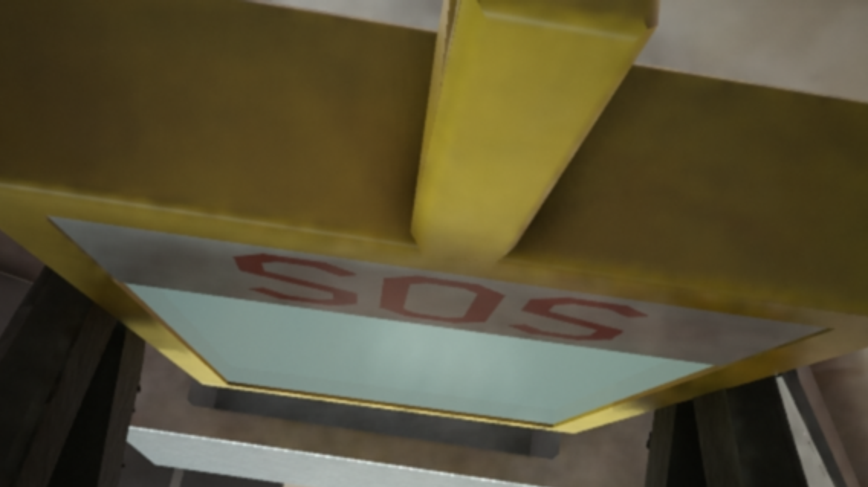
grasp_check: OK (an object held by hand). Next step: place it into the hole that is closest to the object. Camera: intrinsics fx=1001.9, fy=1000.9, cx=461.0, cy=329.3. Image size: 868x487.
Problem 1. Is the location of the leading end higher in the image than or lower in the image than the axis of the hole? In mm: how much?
2.1 mm higher
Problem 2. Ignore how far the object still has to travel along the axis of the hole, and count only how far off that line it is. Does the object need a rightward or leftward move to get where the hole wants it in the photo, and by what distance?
Leftward, 2.4 mm
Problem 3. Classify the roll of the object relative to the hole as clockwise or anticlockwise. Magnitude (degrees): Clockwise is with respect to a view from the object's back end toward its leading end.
1° anticlockwise
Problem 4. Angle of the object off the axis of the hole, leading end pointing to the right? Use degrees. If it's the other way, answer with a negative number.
1
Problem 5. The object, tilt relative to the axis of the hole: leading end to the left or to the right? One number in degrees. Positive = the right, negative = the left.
1
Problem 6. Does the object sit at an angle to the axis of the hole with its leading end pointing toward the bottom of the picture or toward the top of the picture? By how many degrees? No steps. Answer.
6° up
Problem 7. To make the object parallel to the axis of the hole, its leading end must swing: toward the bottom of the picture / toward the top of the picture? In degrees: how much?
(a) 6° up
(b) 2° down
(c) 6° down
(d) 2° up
c
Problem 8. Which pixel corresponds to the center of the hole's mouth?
(381, 388)
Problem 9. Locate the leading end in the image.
(396, 366)
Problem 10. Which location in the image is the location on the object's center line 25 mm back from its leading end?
(403, 346)
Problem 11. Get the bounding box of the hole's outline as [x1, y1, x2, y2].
[185, 317, 567, 460]
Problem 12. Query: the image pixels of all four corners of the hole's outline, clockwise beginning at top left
(204, 317), (567, 373), (558, 460), (185, 404)
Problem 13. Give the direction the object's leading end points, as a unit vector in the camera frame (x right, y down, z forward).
[-0.11, 0.16, 0.98]
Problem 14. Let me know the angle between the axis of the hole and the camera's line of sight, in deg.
13
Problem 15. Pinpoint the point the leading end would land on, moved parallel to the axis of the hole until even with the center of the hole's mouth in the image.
(394, 378)
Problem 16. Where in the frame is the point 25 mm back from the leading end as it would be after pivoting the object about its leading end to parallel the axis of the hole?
(405, 329)
